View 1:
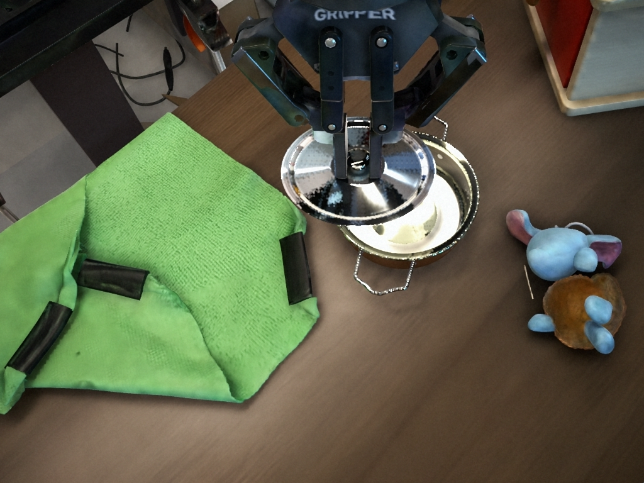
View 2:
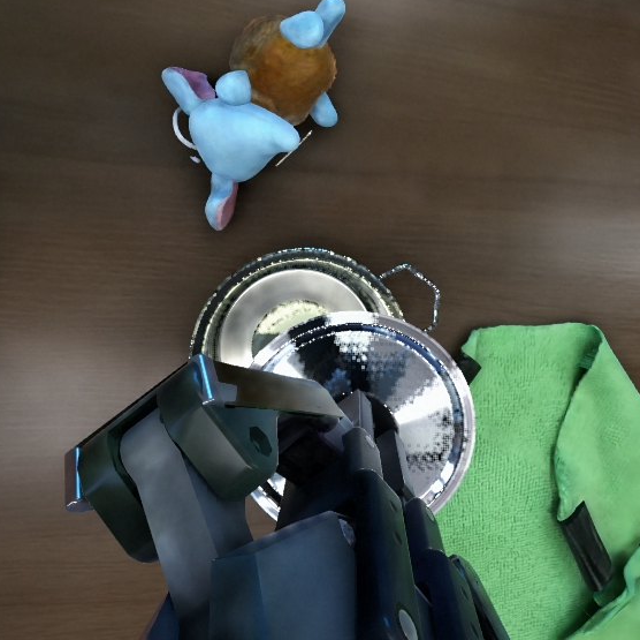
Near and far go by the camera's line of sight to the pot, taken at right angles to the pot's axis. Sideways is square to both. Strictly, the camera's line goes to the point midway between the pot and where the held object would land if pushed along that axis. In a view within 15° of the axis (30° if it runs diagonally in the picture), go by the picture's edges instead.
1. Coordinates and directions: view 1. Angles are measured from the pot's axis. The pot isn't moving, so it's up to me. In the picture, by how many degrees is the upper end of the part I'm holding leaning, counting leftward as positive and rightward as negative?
-3°

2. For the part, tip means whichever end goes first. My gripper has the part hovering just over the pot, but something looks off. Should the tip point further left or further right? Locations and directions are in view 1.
Further right.

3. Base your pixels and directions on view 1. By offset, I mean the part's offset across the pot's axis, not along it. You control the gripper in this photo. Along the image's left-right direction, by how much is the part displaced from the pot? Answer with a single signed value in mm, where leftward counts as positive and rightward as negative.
+29.1 mm

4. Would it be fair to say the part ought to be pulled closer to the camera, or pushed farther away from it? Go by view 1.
pulled

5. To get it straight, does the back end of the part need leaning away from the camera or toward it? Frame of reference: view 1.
Toward the camera
